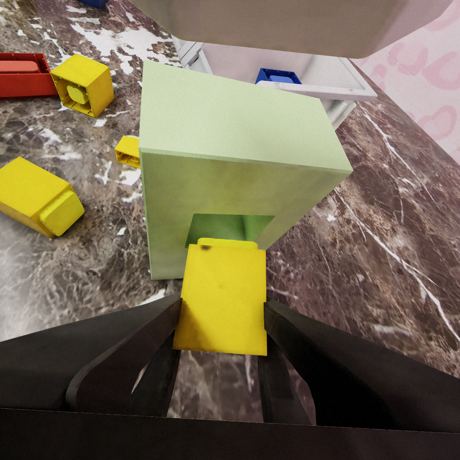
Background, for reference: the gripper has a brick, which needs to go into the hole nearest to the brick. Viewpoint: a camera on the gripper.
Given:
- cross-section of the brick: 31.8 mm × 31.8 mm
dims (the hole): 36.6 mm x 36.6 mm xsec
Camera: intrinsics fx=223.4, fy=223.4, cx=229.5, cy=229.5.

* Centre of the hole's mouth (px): (225, 233)
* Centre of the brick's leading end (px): (226, 250)
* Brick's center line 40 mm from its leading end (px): (219, 343)
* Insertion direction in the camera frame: [-0.13, -0.89, 0.43]
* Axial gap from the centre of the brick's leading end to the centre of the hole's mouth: 8.2 mm
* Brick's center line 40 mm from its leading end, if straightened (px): (239, 342)
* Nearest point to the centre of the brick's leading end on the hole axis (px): (228, 249)
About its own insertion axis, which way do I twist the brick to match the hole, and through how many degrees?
Clockwise, through 13 degrees.
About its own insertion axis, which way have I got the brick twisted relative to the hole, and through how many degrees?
Counterclockwise, through 13 degrees.
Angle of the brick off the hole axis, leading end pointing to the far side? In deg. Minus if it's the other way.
3
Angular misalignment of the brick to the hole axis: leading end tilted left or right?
Right
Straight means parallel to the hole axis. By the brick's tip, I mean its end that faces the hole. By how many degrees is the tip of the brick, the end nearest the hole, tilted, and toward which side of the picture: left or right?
11° to the right
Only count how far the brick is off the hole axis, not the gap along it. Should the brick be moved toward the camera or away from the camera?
toward the camera
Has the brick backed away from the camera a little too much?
Yes
